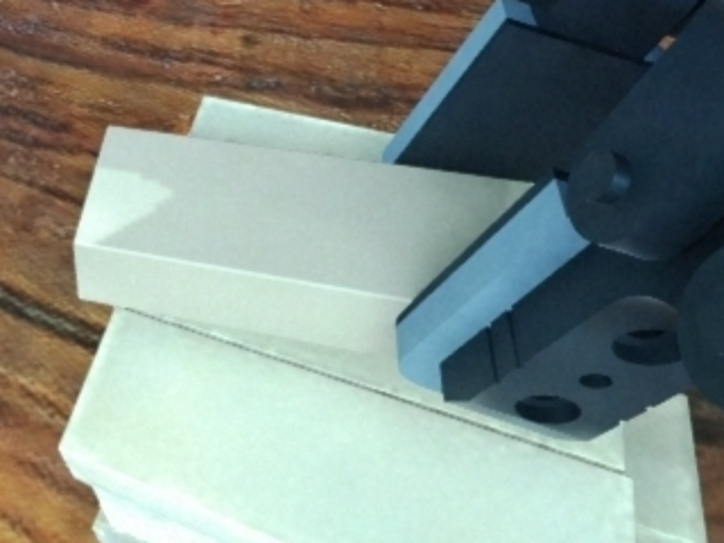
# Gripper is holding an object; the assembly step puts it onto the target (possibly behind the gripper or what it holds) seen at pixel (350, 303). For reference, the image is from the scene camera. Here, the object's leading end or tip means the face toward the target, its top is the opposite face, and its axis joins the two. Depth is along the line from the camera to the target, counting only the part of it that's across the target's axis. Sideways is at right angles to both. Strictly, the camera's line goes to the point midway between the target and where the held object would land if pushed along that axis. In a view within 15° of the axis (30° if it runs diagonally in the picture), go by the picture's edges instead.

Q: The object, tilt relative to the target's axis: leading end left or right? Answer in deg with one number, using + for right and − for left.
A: -4
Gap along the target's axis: 6.4 mm
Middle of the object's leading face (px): [323, 275]
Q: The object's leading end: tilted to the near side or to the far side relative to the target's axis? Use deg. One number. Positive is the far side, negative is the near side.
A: -7
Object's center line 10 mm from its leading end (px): [334, 237]
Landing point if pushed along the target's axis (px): [320, 294]
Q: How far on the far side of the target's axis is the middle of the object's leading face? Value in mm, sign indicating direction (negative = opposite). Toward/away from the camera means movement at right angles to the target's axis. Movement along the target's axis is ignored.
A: 0.2
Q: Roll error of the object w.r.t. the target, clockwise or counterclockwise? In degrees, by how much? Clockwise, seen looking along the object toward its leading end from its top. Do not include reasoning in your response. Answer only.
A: Counterclockwise, 10°
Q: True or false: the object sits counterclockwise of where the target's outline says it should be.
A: True.
